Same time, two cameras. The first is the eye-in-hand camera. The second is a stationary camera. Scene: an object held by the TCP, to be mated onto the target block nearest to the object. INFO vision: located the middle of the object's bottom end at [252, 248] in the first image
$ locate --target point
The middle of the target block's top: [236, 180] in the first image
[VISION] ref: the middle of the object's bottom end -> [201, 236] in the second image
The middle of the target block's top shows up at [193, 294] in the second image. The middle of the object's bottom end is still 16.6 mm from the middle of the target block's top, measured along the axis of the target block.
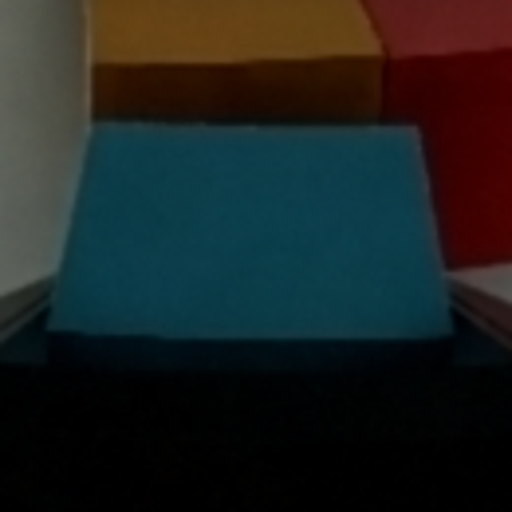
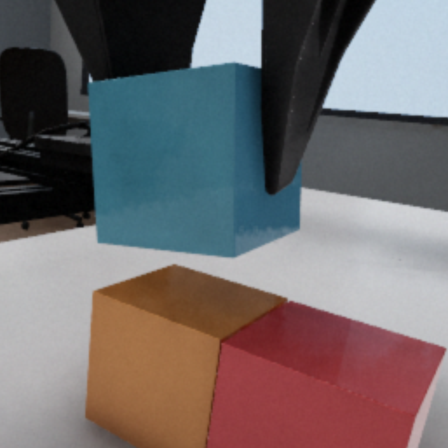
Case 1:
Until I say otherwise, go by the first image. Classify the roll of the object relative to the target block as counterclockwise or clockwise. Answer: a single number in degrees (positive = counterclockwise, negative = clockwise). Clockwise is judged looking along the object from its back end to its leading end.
1
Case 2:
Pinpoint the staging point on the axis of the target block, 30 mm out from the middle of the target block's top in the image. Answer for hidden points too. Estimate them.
[266, 314]
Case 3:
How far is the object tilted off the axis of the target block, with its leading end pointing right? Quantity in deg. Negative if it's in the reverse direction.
8
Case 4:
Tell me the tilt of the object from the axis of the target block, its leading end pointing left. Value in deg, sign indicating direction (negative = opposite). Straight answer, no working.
-8
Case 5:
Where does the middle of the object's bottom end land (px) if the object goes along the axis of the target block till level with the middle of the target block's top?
[236, 179]
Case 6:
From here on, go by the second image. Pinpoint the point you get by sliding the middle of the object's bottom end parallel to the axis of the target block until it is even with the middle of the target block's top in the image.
[193, 294]
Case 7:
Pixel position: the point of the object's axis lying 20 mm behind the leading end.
[200, 160]
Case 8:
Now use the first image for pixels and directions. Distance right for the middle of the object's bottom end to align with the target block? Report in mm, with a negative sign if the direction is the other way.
-0.1
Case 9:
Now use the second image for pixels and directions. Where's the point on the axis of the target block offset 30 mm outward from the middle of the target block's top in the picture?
[206, 186]
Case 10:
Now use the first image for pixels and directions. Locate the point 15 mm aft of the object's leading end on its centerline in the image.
[250, 323]
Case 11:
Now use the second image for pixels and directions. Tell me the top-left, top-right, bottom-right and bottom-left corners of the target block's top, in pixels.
[90, 290], [174, 263], [289, 298], [221, 340]
